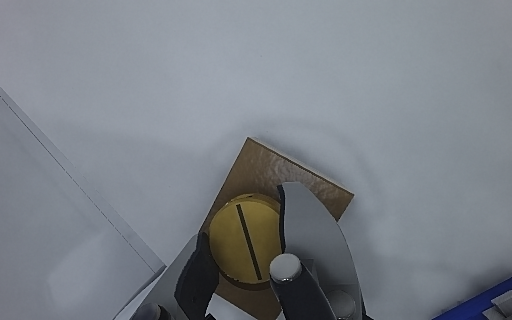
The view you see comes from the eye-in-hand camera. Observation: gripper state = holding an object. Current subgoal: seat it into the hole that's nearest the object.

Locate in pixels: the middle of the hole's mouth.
[250, 253]
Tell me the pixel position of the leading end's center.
[253, 230]
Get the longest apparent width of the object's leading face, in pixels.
77 px
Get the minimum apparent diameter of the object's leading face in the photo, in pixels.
73 px
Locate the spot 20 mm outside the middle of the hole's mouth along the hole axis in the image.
[243, 273]
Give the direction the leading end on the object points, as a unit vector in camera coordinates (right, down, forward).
[0.12, -0.04, 0.99]
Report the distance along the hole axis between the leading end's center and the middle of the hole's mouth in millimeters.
8.7 mm
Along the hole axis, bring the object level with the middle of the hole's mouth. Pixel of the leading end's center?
[256, 224]
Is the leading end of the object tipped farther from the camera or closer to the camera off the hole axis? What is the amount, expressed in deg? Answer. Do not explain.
farther, 4°
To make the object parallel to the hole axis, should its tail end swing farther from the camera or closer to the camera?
farther
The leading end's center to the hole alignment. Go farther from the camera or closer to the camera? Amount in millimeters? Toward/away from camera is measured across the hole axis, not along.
farther, 17.7 mm
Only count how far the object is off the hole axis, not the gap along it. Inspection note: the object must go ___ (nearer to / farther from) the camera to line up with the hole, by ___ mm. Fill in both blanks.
Farther from, 17.7 mm
